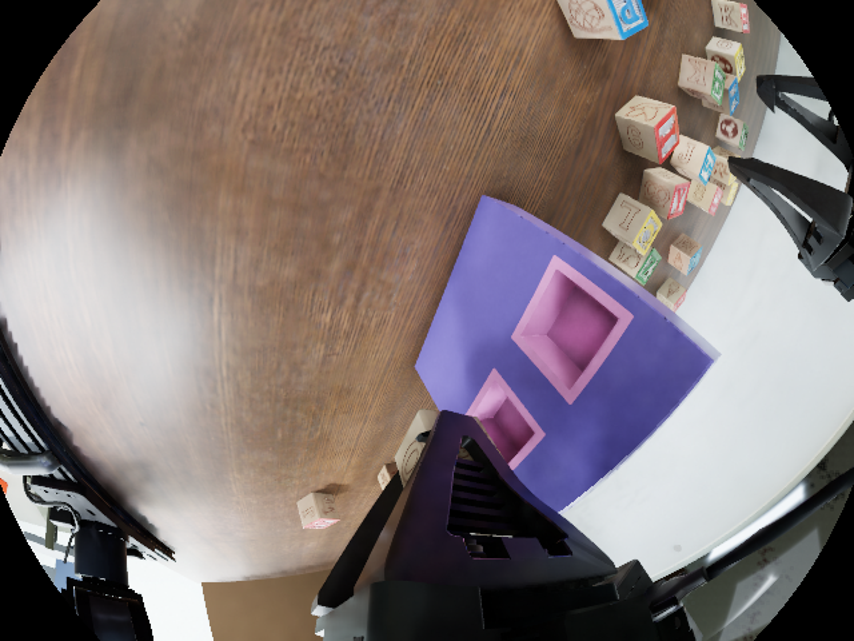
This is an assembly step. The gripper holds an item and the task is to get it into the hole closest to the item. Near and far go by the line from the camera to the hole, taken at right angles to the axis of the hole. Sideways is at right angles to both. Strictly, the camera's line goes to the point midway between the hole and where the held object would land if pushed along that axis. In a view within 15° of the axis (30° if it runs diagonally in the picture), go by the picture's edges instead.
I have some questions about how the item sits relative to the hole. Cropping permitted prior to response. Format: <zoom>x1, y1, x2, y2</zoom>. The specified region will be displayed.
<zoom>340, 310, 560, 530</zoom>
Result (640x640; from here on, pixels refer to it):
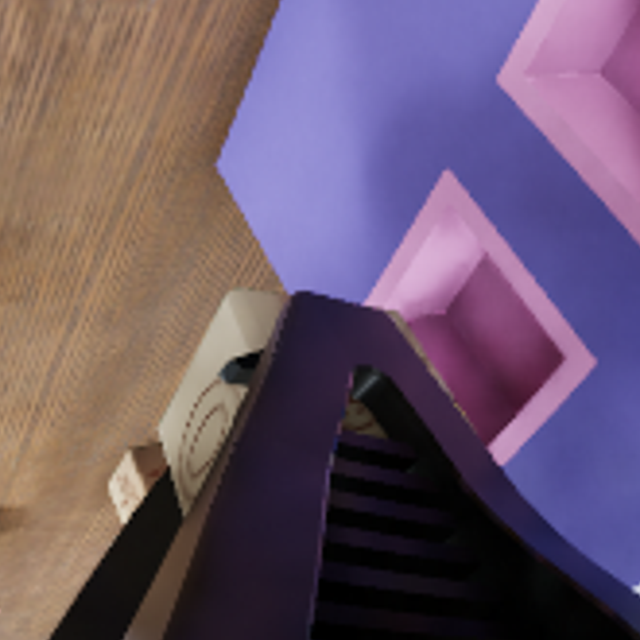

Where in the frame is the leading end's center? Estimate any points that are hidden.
[397, 448]

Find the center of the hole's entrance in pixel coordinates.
[457, 342]

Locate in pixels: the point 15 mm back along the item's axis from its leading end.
[311, 445]

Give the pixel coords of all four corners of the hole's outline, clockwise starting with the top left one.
[449, 201], [566, 358], [462, 474], [370, 328]

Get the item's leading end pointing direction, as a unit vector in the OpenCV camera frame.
[0.88, 0.27, 0.40]

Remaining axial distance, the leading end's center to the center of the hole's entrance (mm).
15.2 mm

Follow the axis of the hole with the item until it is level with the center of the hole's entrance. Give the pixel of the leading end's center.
[472, 423]

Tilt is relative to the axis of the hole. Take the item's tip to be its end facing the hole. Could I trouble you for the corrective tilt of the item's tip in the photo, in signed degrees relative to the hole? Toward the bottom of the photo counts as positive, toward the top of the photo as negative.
-16°

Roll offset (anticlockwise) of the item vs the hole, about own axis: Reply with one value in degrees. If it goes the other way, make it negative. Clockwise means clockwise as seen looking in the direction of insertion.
11

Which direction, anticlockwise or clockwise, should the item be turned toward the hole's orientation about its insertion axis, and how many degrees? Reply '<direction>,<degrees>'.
clockwise,11
